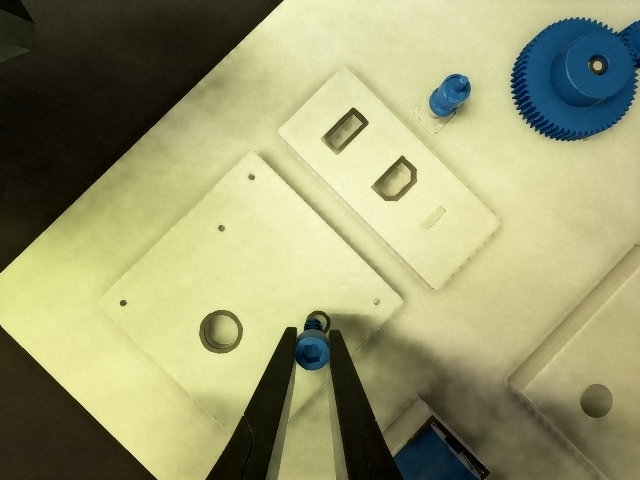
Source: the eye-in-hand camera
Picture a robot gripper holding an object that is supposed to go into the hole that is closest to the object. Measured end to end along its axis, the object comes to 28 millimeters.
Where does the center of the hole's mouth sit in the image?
[318, 323]

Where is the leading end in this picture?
[313, 326]

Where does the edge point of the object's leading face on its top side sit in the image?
[313, 317]

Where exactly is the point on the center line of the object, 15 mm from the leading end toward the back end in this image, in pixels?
[312, 339]

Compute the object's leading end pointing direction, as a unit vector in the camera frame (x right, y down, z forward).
[-0.01, -0.07, 1.00]

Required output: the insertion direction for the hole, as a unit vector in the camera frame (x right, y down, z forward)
[-0.03, 0.02, 1.00]

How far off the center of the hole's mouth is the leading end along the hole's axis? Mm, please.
Can't tell exactly when looking along the axis: about 5 to 23 mm. A look from the side would help.

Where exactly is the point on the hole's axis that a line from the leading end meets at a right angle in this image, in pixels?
[319, 333]

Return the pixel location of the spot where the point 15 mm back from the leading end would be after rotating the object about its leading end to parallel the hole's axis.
[313, 336]

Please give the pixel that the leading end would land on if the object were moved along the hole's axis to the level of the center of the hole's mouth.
[312, 317]

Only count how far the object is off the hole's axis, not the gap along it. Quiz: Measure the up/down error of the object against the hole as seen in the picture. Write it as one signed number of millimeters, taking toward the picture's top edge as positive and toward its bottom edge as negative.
+2.8 mm

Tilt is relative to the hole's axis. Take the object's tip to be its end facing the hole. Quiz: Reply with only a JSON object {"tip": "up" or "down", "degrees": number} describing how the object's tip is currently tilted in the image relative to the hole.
{"tip": "up", "degrees": 5}

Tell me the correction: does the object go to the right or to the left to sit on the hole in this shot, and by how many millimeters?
To the right, 2.6 millimeters

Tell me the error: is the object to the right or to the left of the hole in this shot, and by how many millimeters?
To the left, 2.6 millimeters
